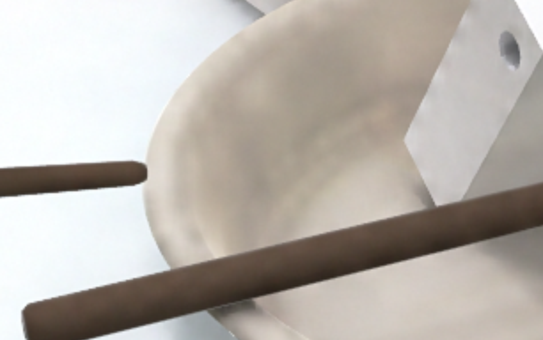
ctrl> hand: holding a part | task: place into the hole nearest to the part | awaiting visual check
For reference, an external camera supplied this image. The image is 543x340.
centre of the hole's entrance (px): (509, 50)
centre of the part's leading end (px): (144, 172)
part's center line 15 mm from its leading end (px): (56, 178)
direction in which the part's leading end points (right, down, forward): [0.91, -0.05, 0.41]
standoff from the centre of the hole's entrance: 67 mm
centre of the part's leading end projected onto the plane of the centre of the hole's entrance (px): (508, 75)
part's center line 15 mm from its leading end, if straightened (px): (55, 195)
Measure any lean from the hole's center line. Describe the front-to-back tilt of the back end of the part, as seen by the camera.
Leaning toward the camera
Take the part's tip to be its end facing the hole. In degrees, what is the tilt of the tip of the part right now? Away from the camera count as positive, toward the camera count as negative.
+6°
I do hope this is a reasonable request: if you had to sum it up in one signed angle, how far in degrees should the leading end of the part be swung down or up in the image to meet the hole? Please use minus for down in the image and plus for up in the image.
+10°
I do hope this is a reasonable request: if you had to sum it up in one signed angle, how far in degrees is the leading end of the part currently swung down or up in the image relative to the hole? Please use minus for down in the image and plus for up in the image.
-10°
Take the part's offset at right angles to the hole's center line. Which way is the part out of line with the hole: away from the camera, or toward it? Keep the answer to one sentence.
It is out of line away from the camera.
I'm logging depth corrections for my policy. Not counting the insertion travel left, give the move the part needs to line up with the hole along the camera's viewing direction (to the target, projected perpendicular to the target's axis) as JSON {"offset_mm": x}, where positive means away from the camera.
{"offset_mm": -3}
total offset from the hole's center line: 5 mm
